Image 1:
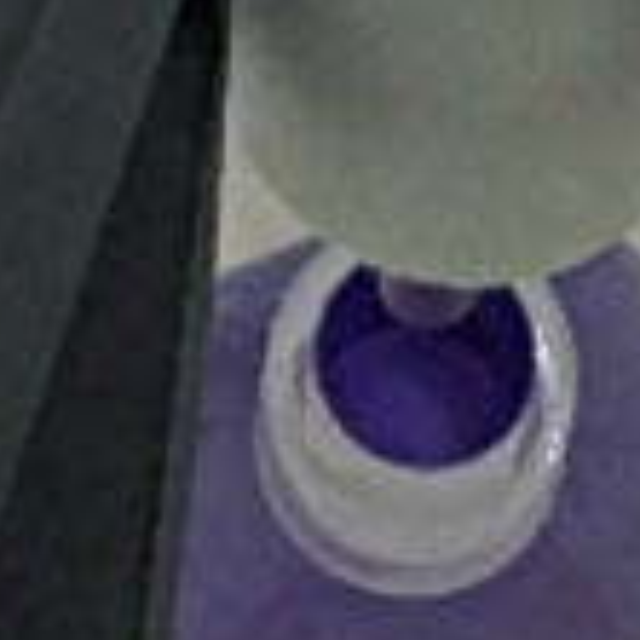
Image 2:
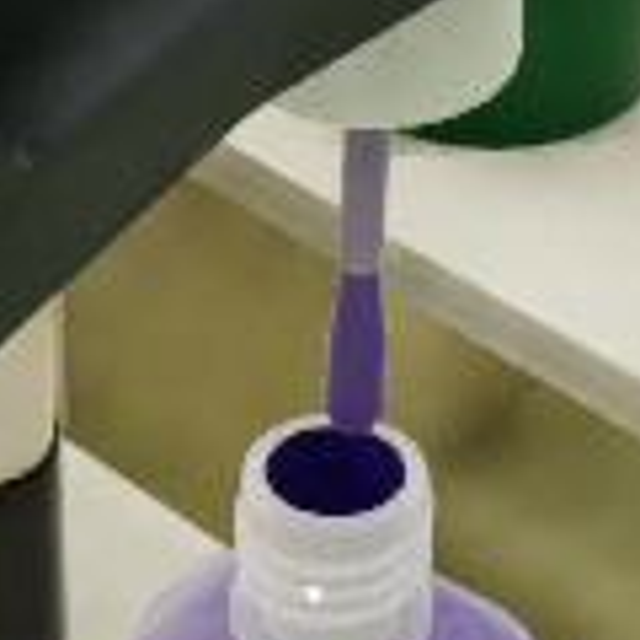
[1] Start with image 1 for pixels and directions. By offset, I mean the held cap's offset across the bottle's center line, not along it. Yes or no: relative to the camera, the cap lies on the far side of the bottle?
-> Yes
